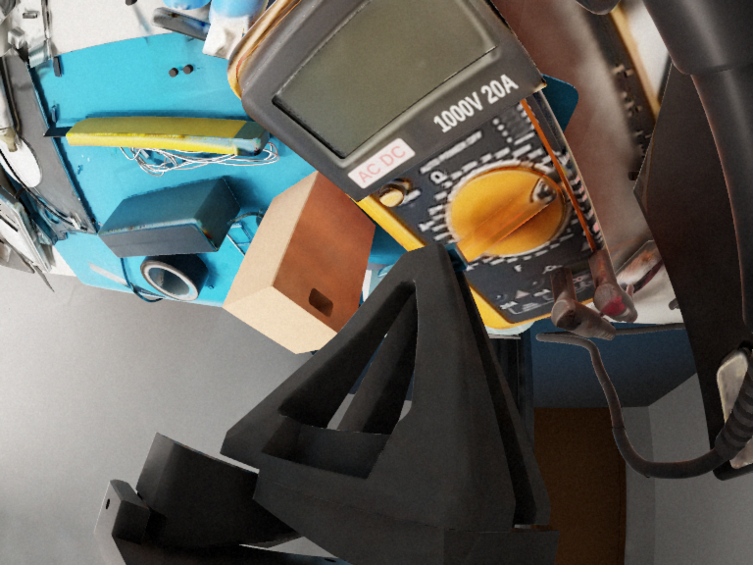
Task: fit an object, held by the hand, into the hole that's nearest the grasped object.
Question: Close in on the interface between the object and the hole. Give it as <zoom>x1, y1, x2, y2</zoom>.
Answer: <zoom>250, 210, 490, 450</zoom>
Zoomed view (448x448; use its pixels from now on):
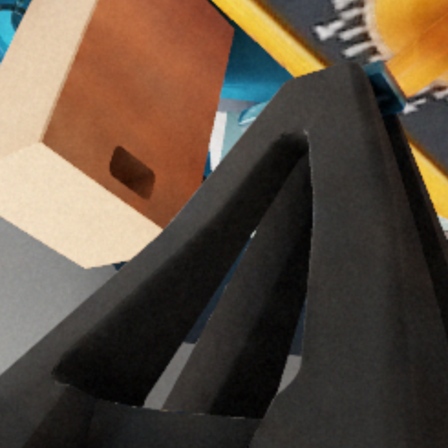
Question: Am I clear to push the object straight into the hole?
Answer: No. Roll the object 10° anticlockwise, as seen from its back end. Then guide it straight in.
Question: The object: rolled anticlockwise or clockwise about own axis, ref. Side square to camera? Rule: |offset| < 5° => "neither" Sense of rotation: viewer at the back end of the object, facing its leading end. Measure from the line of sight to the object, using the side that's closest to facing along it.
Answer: Anticlockwise
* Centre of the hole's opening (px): (132, 173)
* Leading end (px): (251, 134)
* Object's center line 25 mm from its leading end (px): (373, 91)
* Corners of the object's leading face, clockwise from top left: (239, 109), (267, 143), (263, 158), (234, 124)
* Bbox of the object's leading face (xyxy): [234, 109, 267, 158]
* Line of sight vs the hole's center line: 47°
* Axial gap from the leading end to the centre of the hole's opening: 31.4 mm
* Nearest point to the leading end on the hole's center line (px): (253, 134)
